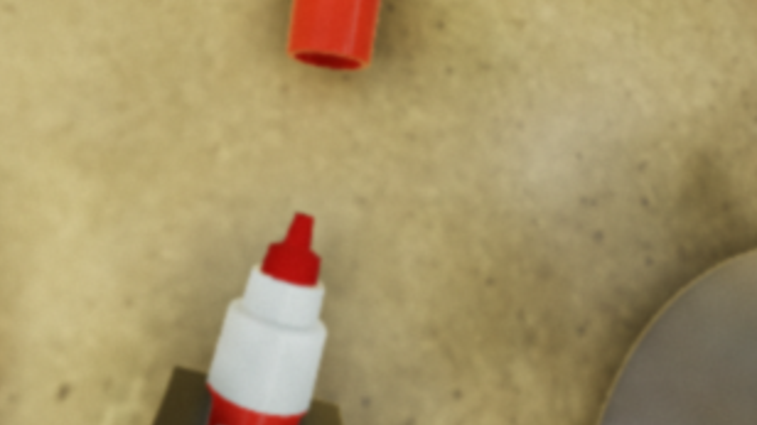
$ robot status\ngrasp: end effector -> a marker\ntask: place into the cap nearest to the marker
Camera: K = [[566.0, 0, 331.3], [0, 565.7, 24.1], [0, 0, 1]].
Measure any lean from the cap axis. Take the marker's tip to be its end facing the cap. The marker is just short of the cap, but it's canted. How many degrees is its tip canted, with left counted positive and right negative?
-7°
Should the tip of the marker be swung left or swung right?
It should be swung left.
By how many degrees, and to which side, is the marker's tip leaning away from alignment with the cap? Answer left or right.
7 degrees, right
